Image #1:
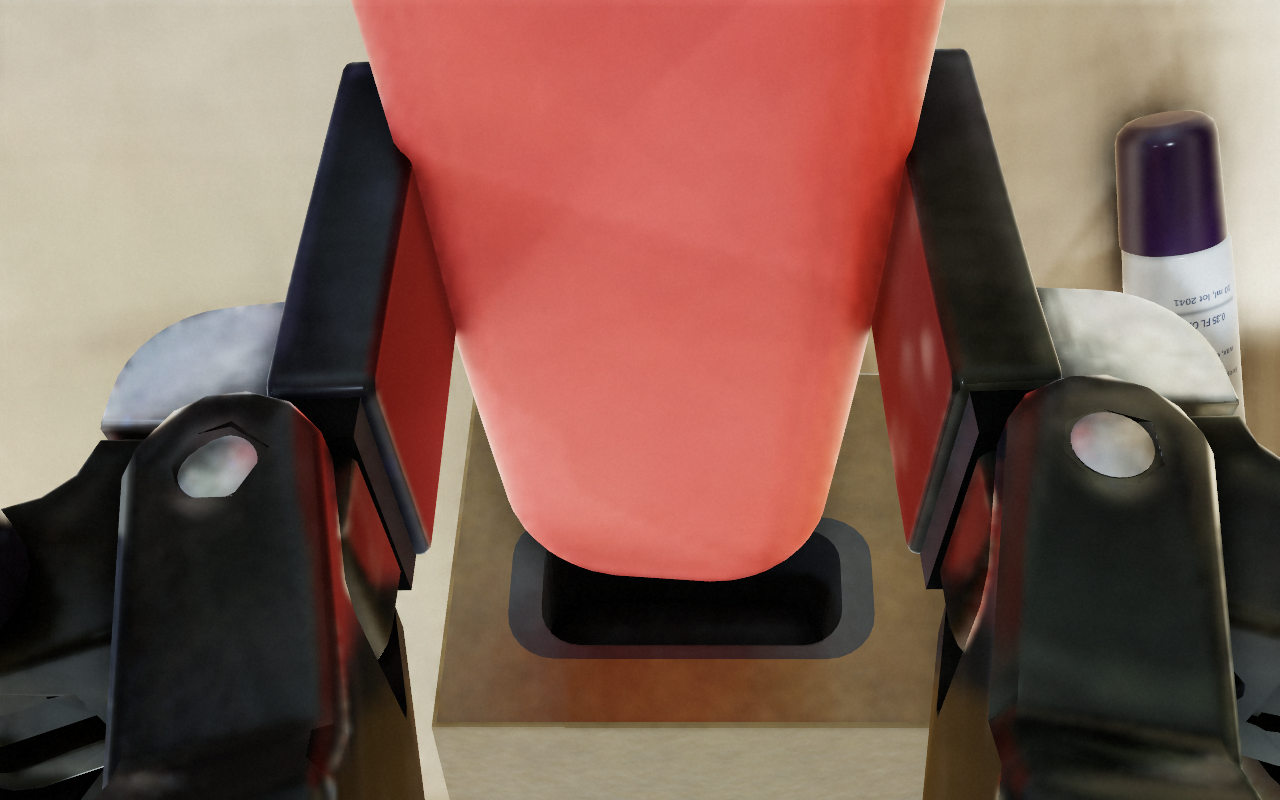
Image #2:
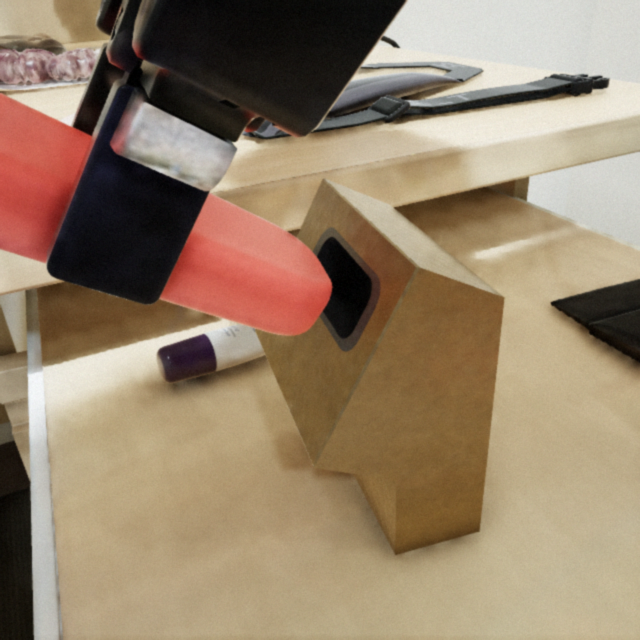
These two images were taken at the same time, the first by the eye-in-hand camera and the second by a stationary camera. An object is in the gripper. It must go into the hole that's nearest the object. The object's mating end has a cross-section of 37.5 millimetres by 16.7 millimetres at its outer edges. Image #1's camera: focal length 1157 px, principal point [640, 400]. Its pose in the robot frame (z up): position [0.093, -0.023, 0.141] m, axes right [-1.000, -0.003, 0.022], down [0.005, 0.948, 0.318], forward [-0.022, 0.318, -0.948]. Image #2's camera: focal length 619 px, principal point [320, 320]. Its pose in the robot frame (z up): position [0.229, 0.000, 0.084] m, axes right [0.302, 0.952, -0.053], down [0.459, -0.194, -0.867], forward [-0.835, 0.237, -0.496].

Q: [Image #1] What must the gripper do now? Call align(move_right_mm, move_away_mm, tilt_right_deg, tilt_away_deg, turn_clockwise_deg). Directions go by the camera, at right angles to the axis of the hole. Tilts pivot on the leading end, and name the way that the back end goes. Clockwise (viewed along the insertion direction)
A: align(3.4, -2.7, 3, 6, -6)
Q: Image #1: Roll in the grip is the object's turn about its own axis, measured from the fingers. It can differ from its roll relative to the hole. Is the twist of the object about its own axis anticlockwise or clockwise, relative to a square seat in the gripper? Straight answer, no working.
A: Clockwise
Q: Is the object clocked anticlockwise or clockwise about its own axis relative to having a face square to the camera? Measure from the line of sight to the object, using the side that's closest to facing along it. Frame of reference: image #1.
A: Clockwise
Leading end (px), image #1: [669, 533]
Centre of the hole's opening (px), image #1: [693, 584]
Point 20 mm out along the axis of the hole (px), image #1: [701, 486]
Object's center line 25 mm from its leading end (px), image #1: [665, 415]
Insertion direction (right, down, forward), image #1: [-0.01, 0.68, 0.73]
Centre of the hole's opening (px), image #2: [336, 283]
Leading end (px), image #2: [314, 291]
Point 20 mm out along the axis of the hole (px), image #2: [271, 263]
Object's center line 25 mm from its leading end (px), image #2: [232, 259]
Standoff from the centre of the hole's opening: 6.7 mm
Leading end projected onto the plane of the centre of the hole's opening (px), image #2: [335, 298]
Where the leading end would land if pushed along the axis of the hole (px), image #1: [668, 564]
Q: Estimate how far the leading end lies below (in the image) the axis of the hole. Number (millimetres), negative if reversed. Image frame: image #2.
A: 3.9
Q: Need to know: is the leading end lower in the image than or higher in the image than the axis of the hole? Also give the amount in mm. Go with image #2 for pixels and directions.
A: 3.9 mm lower
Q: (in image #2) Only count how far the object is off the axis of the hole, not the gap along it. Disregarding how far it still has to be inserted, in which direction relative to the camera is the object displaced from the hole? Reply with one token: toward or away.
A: toward
